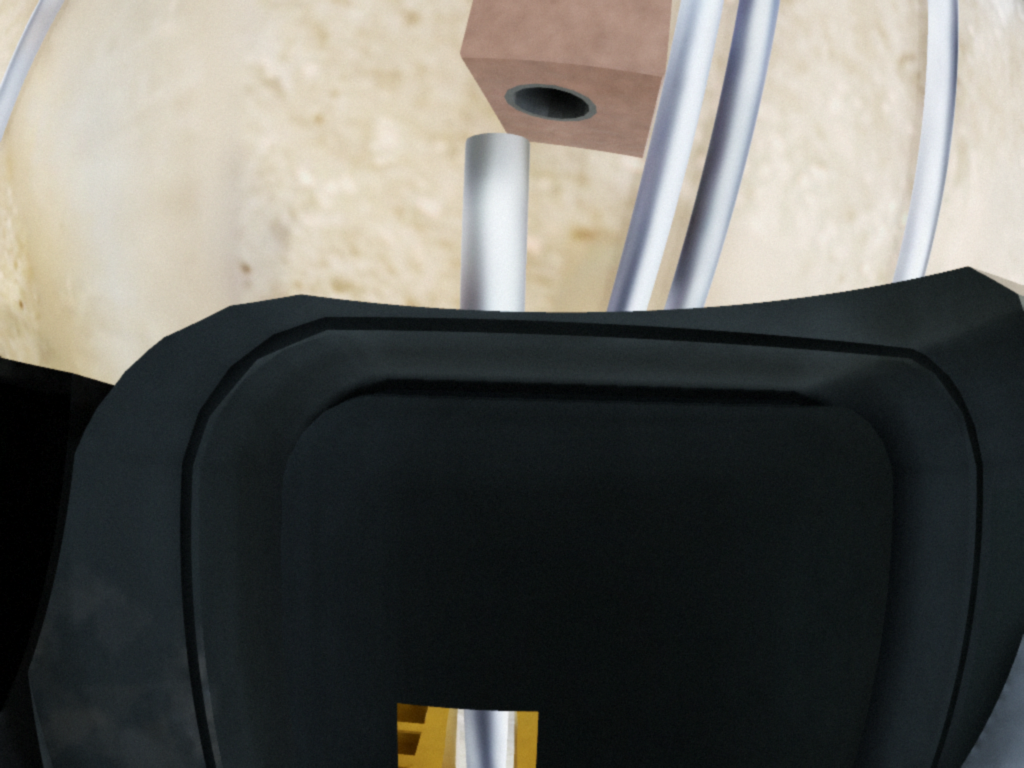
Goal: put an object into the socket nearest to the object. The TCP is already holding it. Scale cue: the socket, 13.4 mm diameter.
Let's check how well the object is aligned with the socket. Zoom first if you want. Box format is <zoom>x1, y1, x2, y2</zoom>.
<zoom>260, 10, 610, 360</zoom>
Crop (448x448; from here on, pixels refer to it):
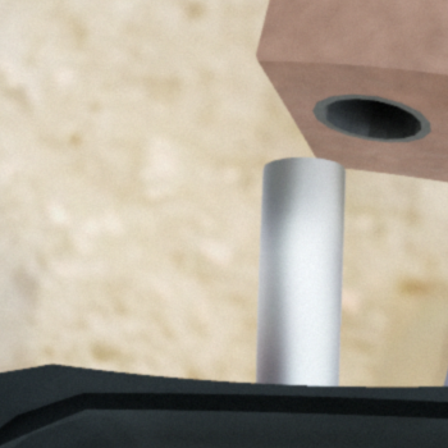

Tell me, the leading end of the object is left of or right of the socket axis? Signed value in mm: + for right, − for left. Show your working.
Leading end at [304, 169], socket at [372, 120]
Gap along the axis ≈ 8.4 mm
Pushed straight in, it lands at [314, 116]
Its miss has a component of 57.1 px left
Scale that way ≈ 7.27 px/mm
Offset = 57.1 / 7.27 = 7.9 mm
=> -7.9

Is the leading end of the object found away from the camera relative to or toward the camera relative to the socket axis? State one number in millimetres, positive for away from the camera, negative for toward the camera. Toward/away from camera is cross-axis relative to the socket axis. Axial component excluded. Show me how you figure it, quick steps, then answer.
Leading end at [304, 169], socket at [372, 120]
Gap along the axis ≈ 8.4 mm
Pushed straight in, it lands at [314, 116]
Its miss has a component of 5.6 px away from the camera
Scale that way ≈ 2.66 px/mm
Offset = 5.6 / 2.66 = 2.1 mm
=> 2.1

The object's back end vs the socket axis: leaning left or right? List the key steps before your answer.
Leading end at [304, 169]
20 mm back along its center line: [299, 310]
If it were straight, that would be at [279, 308]
The difference has a component of 19.9 px right
At about 7.41 px/mm, that's 19.9 / 7.41 = 2.7 mm
Its back end leans asin(2.7 / 20) = 8° that way, so its leading end points left
=> right
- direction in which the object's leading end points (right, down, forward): [0.03, -0.98, -0.20]
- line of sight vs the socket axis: 67°
